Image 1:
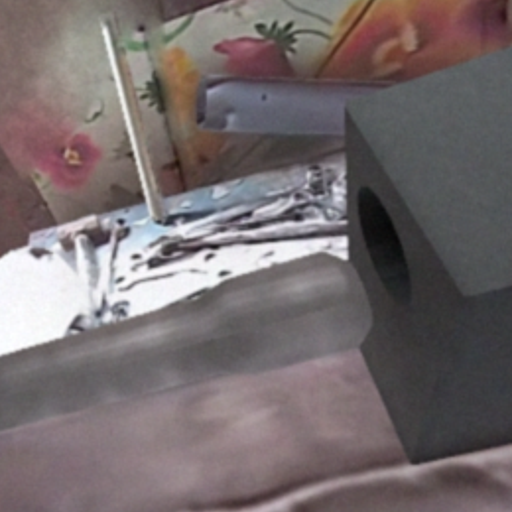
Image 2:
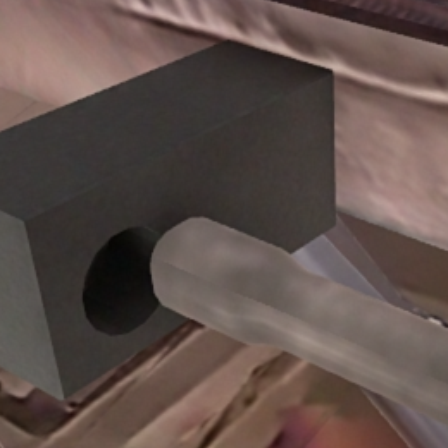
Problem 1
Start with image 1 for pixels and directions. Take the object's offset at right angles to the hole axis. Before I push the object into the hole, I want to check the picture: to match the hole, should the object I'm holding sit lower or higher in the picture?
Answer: higher
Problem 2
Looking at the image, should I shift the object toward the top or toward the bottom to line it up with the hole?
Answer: Shift it toward the top of the image.
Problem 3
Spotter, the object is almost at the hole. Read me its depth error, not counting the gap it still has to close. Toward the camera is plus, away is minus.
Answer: -4 mm
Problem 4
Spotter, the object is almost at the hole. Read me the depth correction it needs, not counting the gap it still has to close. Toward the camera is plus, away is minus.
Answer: +4 mm
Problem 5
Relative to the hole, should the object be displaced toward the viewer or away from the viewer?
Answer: Toward the viewer
